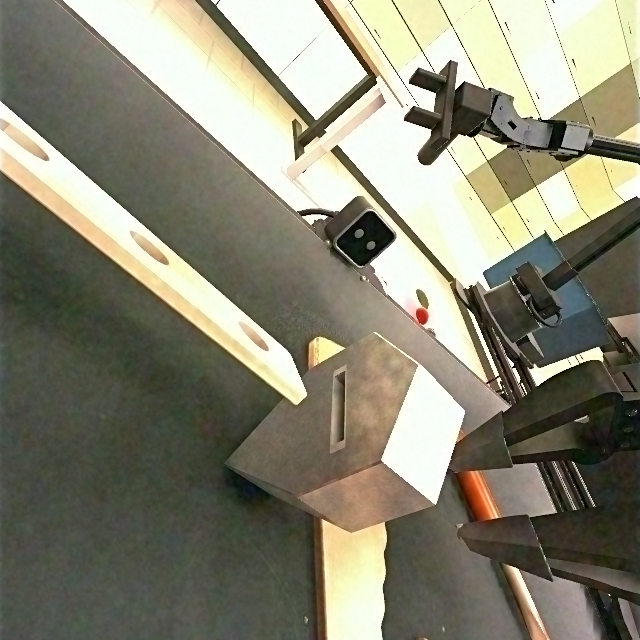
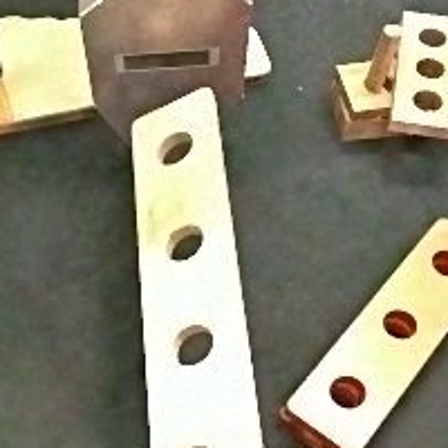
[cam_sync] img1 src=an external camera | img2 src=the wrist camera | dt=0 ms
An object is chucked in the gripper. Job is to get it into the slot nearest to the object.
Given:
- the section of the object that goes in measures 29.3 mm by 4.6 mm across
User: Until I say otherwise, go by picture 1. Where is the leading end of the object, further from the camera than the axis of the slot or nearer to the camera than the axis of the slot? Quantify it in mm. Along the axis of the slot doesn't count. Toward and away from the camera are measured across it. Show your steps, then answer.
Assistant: Picture 1: leading end at [293, 378], slot at [338, 405]
Picture 2: leading end at [171, 108], slot at [167, 60]
Let g be the gap along the axis, d the offset away from picture 1's camera, and s the offset downward in picture 1
s ≈ 2.7 mm
In picture 1 it looks 16.3 mm out along the axis: 0.81 g + 0.58 d - 0.01 s = 16.3
In picture 2 it looks 0.2 mm across the axis (right is positive): -0.83 d + 0.56 s = 0.2
Solving: g = 19.0 mm, d = 1.6 mm
Final answer: further, 1.6 mm

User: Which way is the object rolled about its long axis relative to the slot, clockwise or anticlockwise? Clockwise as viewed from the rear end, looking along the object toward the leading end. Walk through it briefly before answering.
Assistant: Across its leading end, its midline runs from [288, 383] to [299, 373]
Matched to the slot, that would run from [288, 381] to [299, 375]
So it's rolled about 23° anticlockwise
Final answer: anticlockwise

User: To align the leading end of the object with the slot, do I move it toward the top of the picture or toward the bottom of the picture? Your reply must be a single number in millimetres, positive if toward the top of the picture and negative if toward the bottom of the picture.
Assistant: 2.7
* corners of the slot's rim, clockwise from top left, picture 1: [334, 376], [345, 370], [344, 439], [331, 445]
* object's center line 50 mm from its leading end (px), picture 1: [168, 273]
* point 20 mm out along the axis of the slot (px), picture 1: [299, 371]
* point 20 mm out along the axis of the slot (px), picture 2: [170, 102]
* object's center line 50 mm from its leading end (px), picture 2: [183, 227]
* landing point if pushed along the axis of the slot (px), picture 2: [168, 69]
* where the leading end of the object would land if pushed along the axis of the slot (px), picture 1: [331, 409]

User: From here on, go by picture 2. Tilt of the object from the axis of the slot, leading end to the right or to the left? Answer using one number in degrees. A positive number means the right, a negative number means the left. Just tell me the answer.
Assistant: -1
